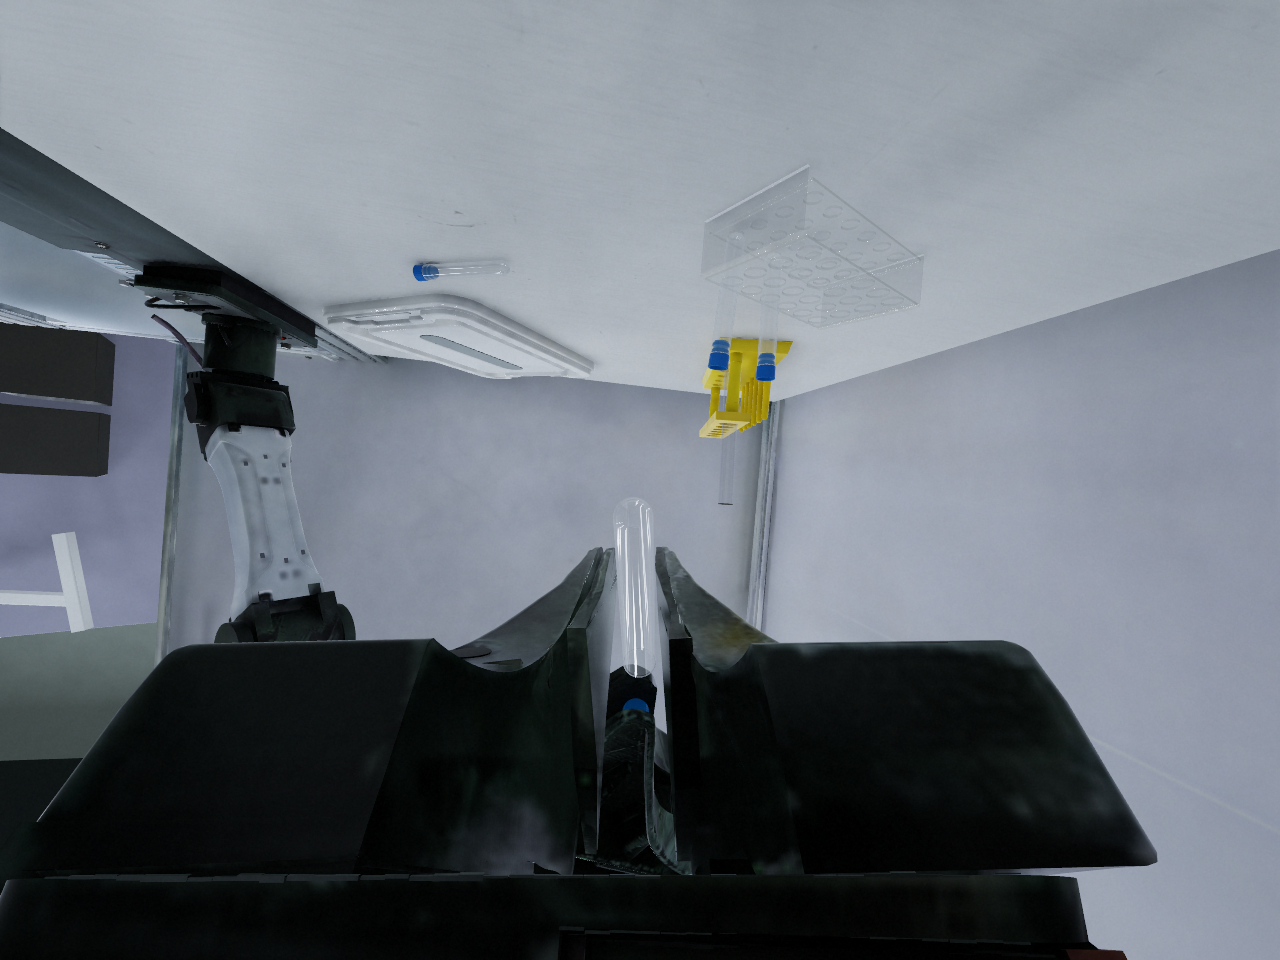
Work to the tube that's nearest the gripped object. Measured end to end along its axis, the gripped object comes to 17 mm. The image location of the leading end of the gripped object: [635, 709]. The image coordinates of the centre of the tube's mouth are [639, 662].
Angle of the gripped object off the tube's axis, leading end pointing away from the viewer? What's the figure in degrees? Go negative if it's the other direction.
0

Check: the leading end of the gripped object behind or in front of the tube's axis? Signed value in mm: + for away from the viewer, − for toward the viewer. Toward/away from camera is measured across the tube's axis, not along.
-0.2
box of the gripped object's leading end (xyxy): [622, 696, 648, 722]
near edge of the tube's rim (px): [640, 676]
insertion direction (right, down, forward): [-0.02, -0.80, -0.59]
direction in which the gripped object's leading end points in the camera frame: [-0.02, -0.81, -0.59]
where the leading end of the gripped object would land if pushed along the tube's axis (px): [632, 663]
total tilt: 0°
